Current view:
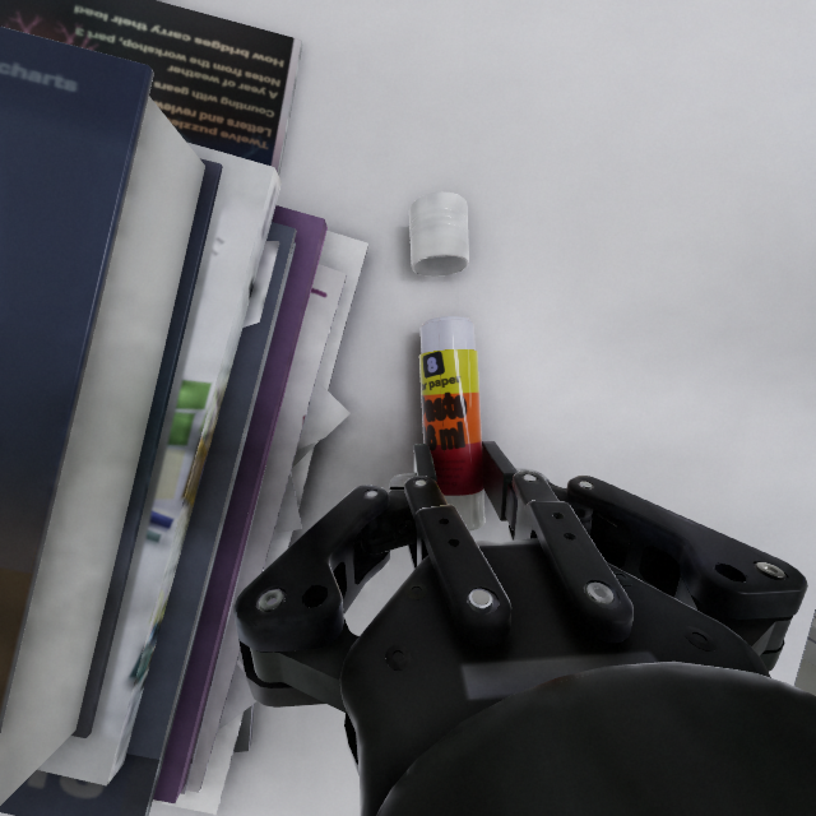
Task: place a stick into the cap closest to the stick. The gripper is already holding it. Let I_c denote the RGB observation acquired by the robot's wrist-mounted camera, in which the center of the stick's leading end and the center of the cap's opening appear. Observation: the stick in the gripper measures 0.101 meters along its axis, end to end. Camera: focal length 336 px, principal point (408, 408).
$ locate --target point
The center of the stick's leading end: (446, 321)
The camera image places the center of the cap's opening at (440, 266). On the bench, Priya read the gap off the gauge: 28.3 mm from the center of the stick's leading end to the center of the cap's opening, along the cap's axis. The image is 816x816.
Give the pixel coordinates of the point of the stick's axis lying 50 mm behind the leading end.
(451, 421)
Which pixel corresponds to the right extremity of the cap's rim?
(467, 264)
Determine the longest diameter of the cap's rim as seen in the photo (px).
54 px
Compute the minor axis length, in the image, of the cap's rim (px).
20 px
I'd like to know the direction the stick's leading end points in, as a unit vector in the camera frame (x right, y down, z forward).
[-0.05, -1.00, -0.02]
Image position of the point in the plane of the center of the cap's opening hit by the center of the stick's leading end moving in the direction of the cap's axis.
(444, 264)
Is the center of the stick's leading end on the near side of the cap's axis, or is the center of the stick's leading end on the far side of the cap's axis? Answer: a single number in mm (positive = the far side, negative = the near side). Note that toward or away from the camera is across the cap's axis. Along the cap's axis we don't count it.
-2.1
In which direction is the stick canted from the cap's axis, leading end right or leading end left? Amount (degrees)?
left, 1 degree
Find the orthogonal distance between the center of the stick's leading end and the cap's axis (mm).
3.1 mm
